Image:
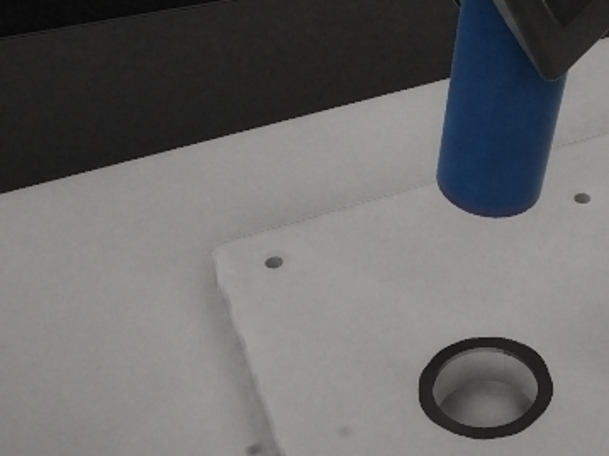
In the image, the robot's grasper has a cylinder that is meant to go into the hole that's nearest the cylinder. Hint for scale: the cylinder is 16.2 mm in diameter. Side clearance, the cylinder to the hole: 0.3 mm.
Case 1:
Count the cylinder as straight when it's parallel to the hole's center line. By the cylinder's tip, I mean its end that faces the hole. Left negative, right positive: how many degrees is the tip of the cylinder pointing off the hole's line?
-9.2°
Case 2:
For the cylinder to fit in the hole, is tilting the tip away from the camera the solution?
No
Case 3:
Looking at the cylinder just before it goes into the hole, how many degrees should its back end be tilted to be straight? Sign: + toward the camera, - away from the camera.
-5.5°
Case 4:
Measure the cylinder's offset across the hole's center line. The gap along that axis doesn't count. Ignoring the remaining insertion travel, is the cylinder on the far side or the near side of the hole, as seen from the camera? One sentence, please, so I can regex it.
It is on the far side.
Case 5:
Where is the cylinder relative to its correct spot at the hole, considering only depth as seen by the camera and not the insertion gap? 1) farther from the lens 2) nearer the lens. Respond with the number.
1
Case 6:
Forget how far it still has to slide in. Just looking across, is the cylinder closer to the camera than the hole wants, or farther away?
farther away
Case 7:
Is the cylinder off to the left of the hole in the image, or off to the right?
It's off to the right.
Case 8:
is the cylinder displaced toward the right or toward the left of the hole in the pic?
toward the right
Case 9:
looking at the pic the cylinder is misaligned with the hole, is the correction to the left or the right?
to the left
